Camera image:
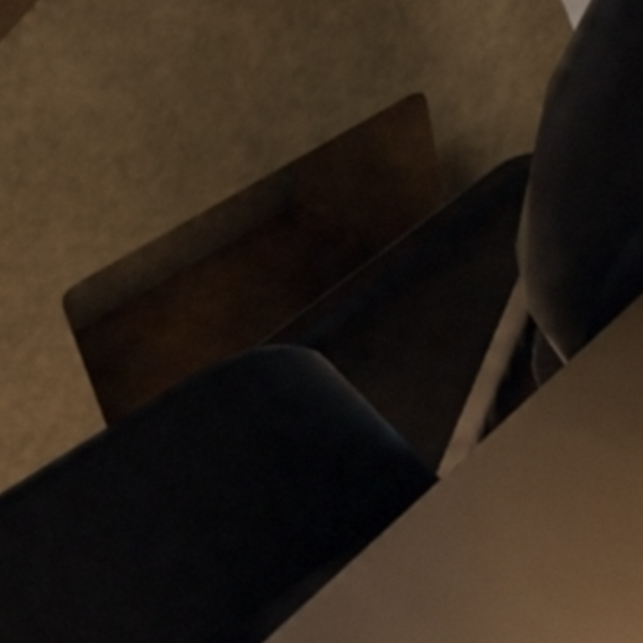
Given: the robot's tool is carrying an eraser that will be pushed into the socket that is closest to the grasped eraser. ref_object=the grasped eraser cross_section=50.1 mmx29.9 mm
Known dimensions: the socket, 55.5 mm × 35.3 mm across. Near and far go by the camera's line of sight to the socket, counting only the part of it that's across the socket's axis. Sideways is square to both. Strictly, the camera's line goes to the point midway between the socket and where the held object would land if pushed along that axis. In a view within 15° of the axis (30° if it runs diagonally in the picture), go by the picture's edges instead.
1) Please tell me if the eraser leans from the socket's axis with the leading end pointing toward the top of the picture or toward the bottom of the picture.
Down
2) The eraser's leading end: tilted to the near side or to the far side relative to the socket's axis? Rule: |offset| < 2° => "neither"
Far side
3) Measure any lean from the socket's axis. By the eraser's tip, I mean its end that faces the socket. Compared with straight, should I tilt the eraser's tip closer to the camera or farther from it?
Closer to the camera.
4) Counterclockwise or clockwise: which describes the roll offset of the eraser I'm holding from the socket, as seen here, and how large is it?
Counterclockwise, 8°.
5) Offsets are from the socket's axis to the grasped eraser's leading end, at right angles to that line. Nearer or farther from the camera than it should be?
farther
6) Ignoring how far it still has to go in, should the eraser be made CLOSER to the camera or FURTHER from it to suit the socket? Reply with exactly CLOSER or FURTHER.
CLOSER
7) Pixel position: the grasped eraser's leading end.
(412, 337)
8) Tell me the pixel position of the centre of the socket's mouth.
(277, 297)
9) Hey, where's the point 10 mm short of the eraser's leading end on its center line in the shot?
(462, 367)
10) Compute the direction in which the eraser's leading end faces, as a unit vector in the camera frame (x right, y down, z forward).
[-0.40, -0.30, 0.86]
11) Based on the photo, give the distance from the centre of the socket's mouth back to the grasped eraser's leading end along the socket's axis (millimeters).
10.7
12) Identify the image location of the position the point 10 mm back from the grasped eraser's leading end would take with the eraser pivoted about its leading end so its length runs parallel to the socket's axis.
(465, 372)
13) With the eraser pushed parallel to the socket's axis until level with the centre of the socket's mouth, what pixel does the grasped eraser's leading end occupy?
(361, 303)
